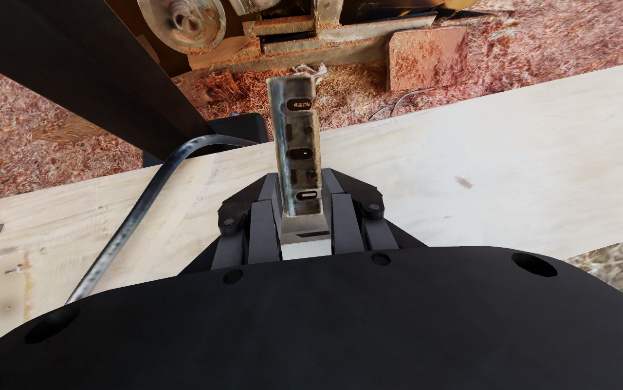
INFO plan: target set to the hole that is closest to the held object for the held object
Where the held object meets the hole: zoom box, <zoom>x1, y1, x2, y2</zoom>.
<zoom>200, 40, 430, 270</zoom>
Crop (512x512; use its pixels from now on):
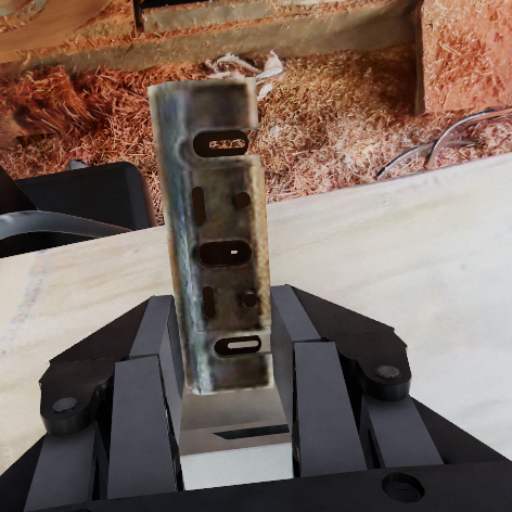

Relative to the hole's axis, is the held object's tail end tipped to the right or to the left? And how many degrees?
1° right

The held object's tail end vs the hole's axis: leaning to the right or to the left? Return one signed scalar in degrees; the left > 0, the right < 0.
-1

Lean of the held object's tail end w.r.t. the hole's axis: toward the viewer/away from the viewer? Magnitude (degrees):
1° away

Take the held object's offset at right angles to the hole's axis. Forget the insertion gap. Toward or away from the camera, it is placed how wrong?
Too much toward the camera

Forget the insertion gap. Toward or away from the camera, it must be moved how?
Away from the camera

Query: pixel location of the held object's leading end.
[230, 390]

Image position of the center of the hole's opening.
[257, 431]

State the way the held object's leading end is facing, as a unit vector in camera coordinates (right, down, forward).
[0.07, 0.95, 0.31]

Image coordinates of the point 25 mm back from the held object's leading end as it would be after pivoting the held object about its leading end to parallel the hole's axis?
[222, 310]

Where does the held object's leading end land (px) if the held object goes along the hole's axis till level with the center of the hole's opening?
[235, 437]
